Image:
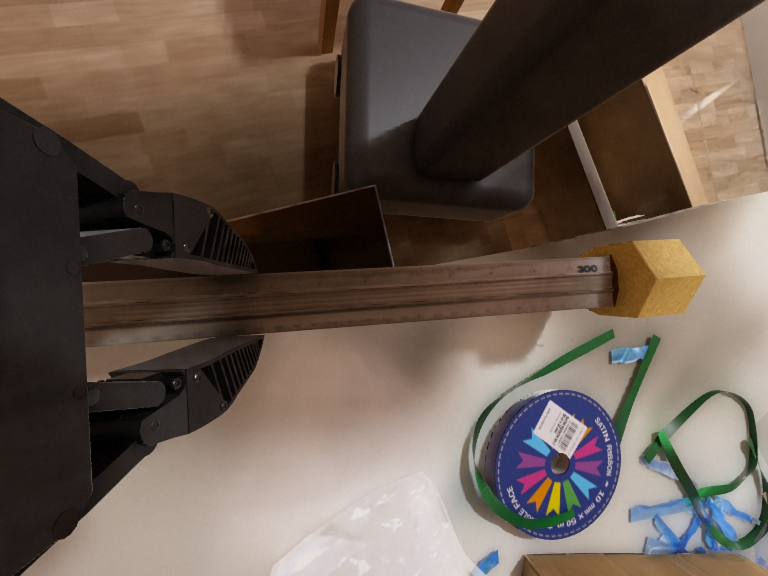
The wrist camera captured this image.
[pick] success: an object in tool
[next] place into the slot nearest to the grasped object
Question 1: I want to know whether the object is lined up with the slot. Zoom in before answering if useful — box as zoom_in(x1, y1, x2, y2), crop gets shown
zoom_in(440, 190, 640, 390)
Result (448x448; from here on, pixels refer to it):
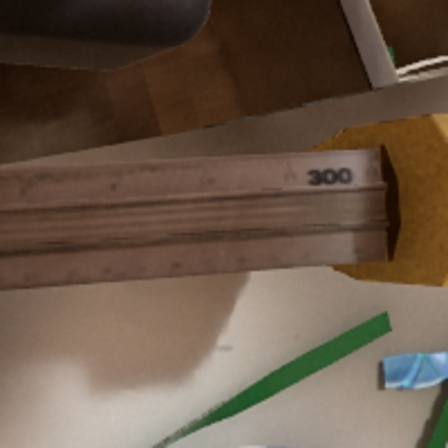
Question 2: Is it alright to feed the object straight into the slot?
No. Tilt the object's back end 4 degrees toward the camera, pivoting on its leading end. Then slide it straight in.
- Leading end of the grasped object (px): [383, 204]
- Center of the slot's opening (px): [391, 202]
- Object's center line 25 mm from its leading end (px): [304, 209]
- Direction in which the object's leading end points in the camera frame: [0.98, -0.06, 0.17]
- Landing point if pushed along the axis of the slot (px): [393, 204]
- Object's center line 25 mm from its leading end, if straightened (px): [309, 210]
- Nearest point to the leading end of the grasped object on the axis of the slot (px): [382, 203]
